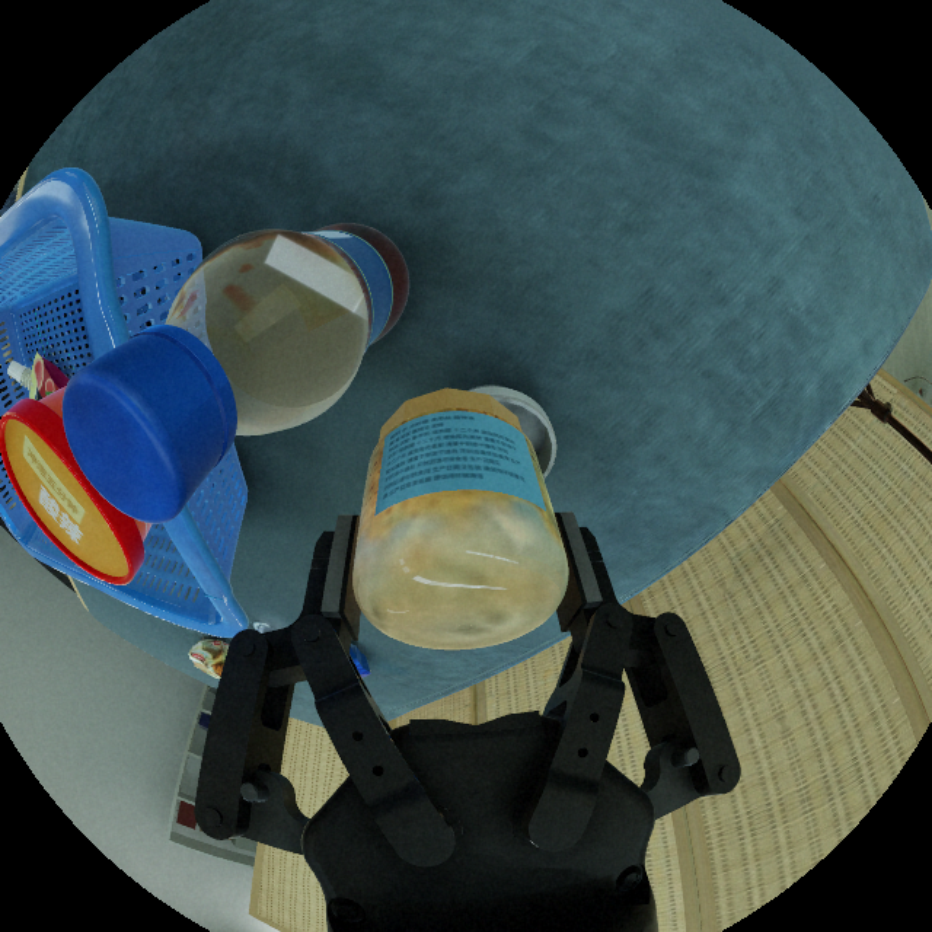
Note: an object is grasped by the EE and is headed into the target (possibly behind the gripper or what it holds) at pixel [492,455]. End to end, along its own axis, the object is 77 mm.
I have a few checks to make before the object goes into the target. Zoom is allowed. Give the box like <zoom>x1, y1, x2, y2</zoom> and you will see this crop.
<zoom>150, 160, 670, 680</zoom>
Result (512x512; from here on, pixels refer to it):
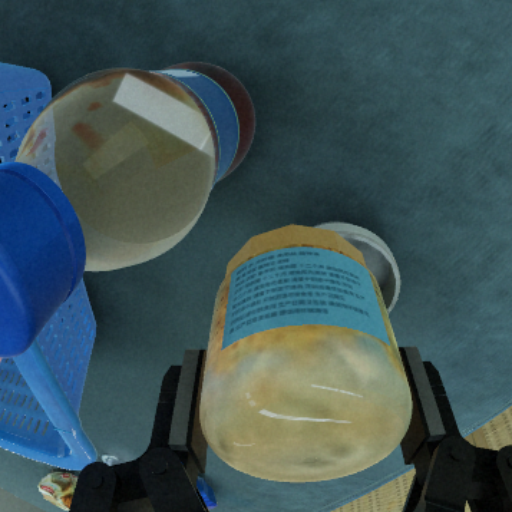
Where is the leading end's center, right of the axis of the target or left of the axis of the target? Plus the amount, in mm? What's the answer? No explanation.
left, 19.3 mm
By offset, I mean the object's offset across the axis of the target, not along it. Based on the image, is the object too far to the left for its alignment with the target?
Yes
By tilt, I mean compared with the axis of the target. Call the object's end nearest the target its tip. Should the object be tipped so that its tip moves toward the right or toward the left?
Its tip should move toward the right.
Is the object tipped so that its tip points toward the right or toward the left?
Its tip points toward the left.
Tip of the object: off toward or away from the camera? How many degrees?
Toward, 7.2°
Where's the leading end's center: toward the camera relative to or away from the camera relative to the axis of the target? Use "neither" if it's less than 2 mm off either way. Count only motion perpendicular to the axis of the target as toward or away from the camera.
toward
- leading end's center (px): (297, 287)
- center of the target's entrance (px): (337, 290)
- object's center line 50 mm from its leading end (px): (304, 385)
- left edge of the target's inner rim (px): (278, 293)
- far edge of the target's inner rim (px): (338, 335)
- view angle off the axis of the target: 34.9°
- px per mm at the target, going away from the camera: 1.5
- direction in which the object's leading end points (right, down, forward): [-0.07, -0.68, 0.73]
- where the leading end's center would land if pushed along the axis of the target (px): (298, 251)
